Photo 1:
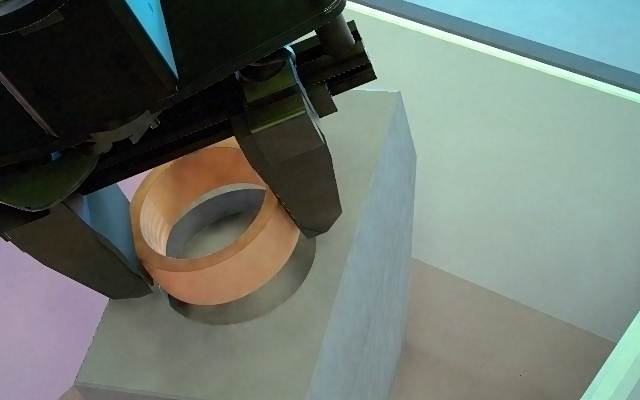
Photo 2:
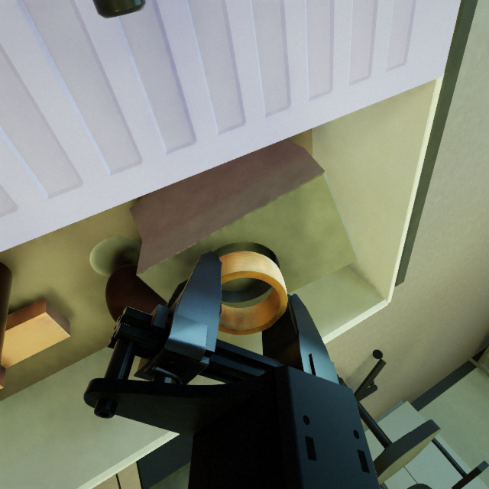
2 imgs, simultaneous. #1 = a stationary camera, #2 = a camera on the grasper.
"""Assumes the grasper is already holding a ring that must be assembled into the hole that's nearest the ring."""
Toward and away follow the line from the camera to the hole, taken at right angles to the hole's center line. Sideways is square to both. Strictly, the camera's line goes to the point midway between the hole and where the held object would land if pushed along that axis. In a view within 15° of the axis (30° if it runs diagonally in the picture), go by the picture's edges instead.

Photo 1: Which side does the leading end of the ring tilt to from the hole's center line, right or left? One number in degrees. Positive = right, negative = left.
6
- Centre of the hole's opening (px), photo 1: [235, 254]
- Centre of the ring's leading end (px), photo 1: [225, 236]
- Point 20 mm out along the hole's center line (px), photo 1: [212, 206]
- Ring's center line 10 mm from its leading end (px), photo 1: [210, 213]
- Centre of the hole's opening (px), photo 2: [239, 274]
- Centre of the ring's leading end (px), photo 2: [241, 284]
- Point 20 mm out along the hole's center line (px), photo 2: [246, 303]
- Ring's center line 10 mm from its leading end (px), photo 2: [243, 298]
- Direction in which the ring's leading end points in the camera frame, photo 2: [-0.08, -0.55, 0.83]
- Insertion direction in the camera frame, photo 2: [-0.16, -0.60, 0.79]
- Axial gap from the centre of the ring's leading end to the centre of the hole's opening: 7.5 mm
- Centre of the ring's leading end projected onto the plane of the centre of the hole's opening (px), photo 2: [239, 273]
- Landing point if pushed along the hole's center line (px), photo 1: [234, 253]
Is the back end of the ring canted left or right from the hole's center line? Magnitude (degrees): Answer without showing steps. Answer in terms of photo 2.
4° left
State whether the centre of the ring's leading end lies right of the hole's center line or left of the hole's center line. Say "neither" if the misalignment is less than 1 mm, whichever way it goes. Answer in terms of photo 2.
neither
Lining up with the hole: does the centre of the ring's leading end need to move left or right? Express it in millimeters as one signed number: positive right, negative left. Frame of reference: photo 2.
0.1
